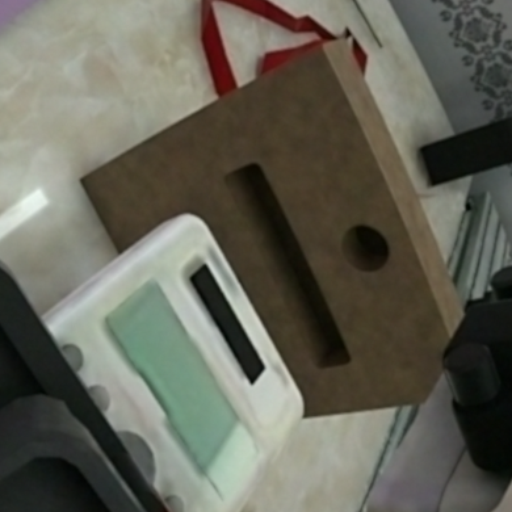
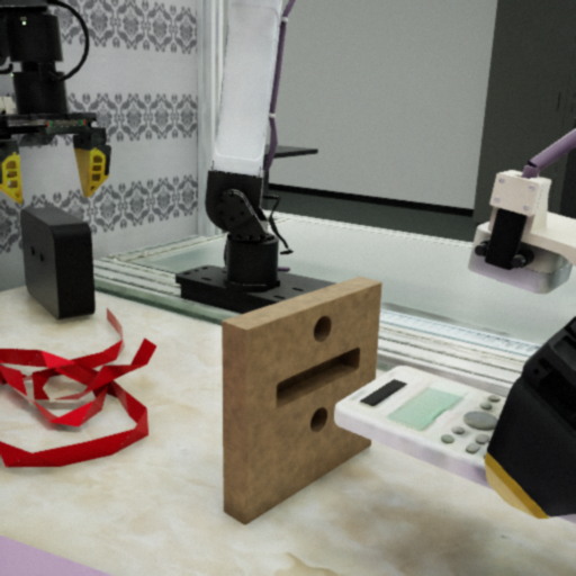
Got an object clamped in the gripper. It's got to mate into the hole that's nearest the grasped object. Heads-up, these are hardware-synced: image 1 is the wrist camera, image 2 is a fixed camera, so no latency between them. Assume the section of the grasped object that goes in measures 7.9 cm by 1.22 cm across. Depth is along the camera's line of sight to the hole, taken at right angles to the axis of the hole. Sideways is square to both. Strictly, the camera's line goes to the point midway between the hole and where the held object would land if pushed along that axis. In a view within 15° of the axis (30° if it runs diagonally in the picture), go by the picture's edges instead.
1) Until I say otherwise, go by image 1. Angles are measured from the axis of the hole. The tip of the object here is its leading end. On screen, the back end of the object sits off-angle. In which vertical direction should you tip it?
Up
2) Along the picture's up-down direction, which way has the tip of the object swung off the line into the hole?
Upward
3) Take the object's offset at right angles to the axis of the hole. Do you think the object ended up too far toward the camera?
Yes
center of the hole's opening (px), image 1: [290, 270]
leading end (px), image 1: [244, 315]
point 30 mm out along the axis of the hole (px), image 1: [251, 308]
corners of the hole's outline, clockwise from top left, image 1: [221, 176], [258, 159], [354, 363], [316, 369]
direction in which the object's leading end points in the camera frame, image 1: [0.52, -0.52, 0.68]
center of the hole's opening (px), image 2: [320, 375]
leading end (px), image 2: [366, 391]
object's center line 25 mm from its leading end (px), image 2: [402, 404]
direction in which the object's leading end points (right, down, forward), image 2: [-0.77, -0.21, 0.60]
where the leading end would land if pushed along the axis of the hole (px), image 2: [320, 373]
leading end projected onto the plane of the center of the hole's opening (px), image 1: [293, 268]
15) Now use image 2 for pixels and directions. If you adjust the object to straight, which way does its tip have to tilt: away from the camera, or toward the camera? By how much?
Away from the camera, 3 degrees
